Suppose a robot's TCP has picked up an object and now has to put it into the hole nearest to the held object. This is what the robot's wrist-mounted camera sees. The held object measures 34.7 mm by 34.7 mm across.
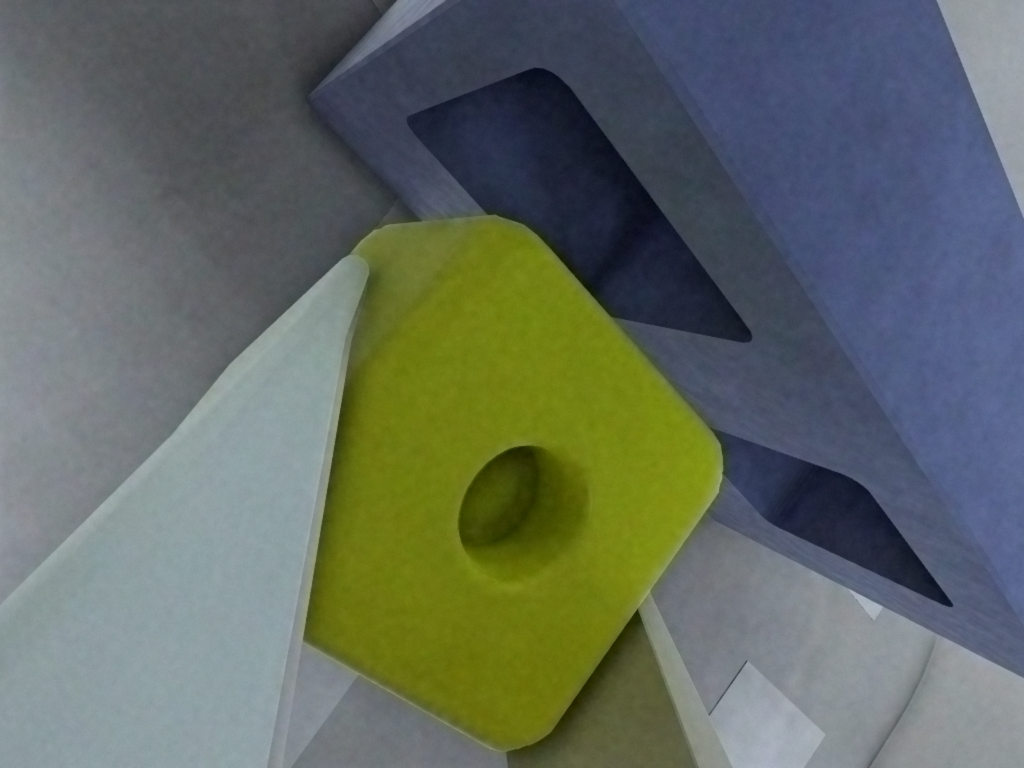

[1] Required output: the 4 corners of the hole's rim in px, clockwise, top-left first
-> (400, 118), (550, 61), (762, 346), (573, 309)

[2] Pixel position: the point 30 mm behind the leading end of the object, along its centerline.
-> (362, 561)

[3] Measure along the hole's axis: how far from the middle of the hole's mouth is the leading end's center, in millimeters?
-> 11.8 mm

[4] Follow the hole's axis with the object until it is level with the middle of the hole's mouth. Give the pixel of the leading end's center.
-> (614, 244)

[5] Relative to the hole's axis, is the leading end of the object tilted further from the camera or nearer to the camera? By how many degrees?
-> further, 1 deg

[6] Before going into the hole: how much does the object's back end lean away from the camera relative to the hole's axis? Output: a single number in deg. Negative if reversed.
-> -1

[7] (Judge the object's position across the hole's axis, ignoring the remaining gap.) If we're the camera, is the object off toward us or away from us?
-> toward us

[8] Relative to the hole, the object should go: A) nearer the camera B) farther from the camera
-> B

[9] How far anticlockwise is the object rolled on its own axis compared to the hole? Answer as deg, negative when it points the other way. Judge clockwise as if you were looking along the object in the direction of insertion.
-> 2

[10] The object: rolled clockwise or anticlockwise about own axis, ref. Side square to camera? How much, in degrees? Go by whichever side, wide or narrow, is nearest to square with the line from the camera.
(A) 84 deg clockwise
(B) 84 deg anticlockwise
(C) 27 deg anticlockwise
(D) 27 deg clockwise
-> D
